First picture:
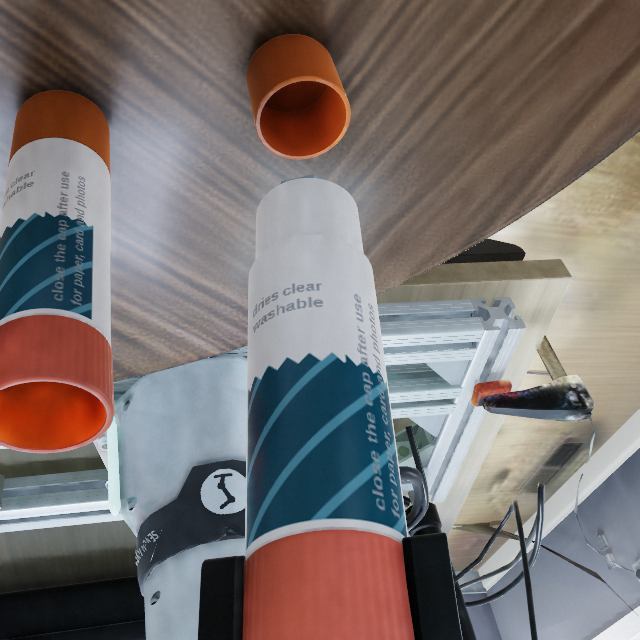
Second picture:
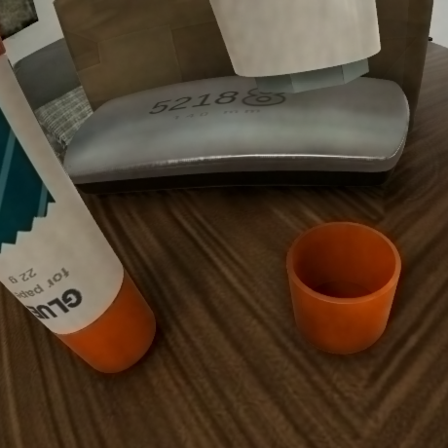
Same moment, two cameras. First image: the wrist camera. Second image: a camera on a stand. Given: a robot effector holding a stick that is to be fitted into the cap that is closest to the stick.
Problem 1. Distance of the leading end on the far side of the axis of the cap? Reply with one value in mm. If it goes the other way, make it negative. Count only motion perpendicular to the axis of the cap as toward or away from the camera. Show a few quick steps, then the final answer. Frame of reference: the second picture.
The second picture: leading end at (310, 74), cap at (344, 257)
The first picture: leading end at (306, 206), cap at (303, 120)
Let g be the gap along the axis, d the offset away from the second picture's camera, and s the offset to the right in the second picture
s ≈ -5.9 mm
In the second picture it looks 31.8 mm out along the axis: 0.7 g + 0.71 d + 0.04 s = 31.8
In the first picture it looks 18.7 mm out along the axis: 0.58 g - 0.8 d + 0.15 s = 18.7
Solving: g = 40.7 mm, d = 5.0 mm
So: +5.0

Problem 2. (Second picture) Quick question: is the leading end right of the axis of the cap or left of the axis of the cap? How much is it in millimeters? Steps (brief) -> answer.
Leading end at (310, 74), cap at (344, 257)
Gap along the axis ≈ 40.8 mm
Pushed straight in, it lands at (318, 242)
Its miss has a component of 25.6 px left
Scale that way ≈ 4.31 px/mm
Offset = 25.6 / 4.31 = 5.9 mm
So: Left, 5.9 mm

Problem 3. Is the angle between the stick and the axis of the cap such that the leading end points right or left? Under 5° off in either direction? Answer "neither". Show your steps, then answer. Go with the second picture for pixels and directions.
Leading end at (310, 74)
10 mm back along its center line: (298, 20)
If it were straight, that would be at (307, 20)
The difference has a component of 8.9 px left
At about 6.67 px/mm, that's 8.9 / 6.67 = 1.3 mm
Its rear end leans asin(1.3 / 10) = 7° that way, so its leading end points right
So: Right
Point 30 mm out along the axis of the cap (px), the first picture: (323, 189)
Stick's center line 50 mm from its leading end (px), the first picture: (317, 384)
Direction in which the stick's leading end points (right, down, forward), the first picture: [-0.05, -0.76, 0.64]
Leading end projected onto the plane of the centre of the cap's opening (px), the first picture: (280, 107)
